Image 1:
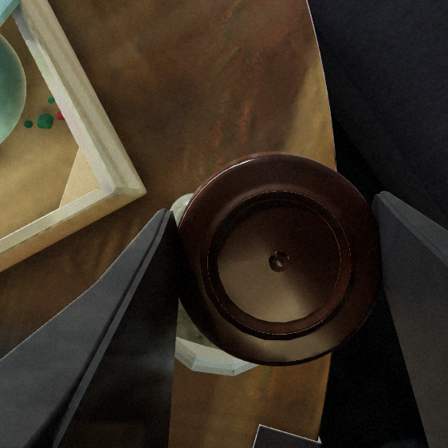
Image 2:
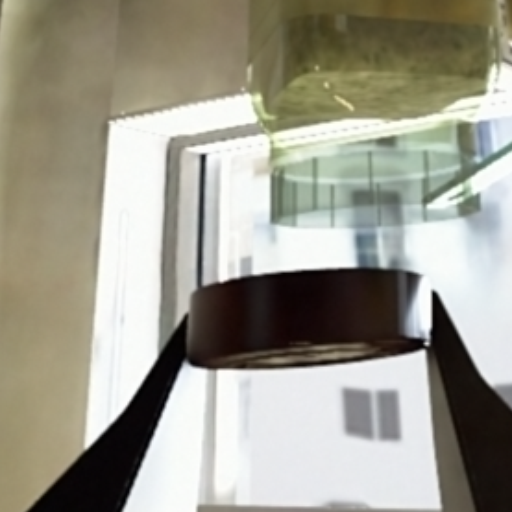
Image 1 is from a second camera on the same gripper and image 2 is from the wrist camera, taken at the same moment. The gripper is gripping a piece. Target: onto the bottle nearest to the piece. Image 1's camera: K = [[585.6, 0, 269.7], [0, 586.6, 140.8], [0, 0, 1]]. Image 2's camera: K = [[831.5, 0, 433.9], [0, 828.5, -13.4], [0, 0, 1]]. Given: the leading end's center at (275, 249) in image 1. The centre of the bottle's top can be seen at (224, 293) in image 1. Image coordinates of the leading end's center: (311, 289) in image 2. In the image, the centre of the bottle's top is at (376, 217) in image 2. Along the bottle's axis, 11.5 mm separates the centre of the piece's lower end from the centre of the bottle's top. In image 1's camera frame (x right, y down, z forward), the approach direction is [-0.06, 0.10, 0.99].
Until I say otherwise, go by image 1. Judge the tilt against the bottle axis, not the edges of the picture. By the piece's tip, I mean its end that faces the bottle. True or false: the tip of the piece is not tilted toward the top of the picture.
False
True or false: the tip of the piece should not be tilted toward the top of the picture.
True
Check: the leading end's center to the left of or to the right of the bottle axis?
Right
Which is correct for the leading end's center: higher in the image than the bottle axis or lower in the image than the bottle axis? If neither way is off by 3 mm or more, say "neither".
Higher
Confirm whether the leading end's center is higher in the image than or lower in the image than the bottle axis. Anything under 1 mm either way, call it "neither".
Higher
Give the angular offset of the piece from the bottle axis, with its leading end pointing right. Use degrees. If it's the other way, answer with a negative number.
0
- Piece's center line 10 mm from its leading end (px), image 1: (278, 259)
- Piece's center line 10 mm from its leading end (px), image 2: (312, 345)
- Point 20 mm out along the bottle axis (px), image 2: (380, 334)
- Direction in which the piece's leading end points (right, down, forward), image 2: [-0.08, -0.88, 0.47]
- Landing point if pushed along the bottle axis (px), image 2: (311, 226)
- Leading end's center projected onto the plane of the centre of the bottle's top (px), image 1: (272, 245)
